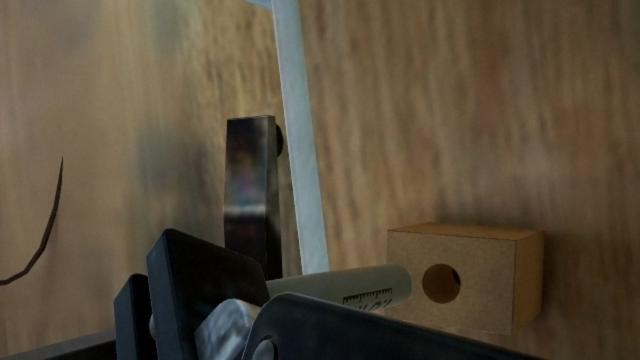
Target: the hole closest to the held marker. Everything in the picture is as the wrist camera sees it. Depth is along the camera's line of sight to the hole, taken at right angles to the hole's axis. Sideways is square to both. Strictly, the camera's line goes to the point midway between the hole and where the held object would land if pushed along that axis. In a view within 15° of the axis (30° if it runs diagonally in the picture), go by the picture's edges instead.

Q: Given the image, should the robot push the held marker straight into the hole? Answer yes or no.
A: No. Tilt the held marker's rear end 4° toward the bottom of the picture and 4° to the near side, pivoting on its leading end. Shift the held marker 4.7 mm toward the bottom of the picture and 1.9 mm to the near side. Then push it straight in.
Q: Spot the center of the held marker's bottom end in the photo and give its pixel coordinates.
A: [393, 284]
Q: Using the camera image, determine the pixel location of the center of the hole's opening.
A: [441, 283]
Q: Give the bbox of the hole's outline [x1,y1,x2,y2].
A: [421, 263, 460, 303]
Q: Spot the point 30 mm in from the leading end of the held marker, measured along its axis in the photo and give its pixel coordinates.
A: [335, 294]
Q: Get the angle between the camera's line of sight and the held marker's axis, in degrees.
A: 27°
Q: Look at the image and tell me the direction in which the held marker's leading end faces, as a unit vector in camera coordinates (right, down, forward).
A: [0.53, 0.03, 0.85]
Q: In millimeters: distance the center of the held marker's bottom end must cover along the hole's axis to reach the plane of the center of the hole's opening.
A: 29.8 mm
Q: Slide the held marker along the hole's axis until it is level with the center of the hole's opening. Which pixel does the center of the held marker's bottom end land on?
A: [429, 270]
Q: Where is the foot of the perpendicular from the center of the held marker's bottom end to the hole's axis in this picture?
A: [406, 298]
